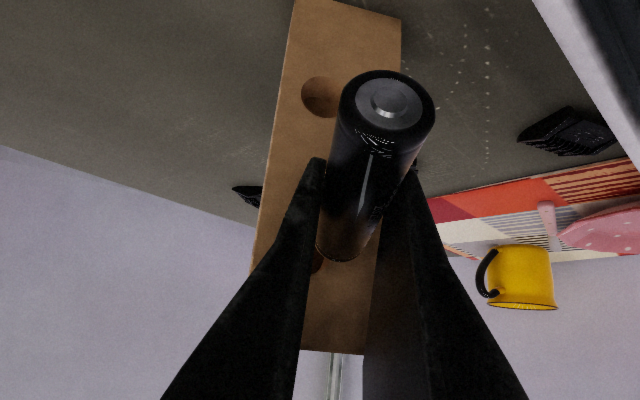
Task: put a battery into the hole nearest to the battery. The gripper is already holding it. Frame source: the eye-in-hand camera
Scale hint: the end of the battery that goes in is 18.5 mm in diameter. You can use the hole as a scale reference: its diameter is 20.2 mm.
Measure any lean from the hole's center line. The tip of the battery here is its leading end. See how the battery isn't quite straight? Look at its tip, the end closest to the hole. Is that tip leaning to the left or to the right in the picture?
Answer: Right

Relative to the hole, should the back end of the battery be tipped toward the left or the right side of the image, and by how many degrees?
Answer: Toward the right side, 8 degrees

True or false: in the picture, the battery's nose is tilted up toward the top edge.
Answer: False

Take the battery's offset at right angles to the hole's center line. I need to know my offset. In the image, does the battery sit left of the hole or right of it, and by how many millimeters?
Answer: Right of it, 10.3 mm

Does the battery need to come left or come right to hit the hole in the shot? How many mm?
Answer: Left, 10.3 mm

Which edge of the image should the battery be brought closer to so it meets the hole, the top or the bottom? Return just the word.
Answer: bottom

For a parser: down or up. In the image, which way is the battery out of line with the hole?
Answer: up
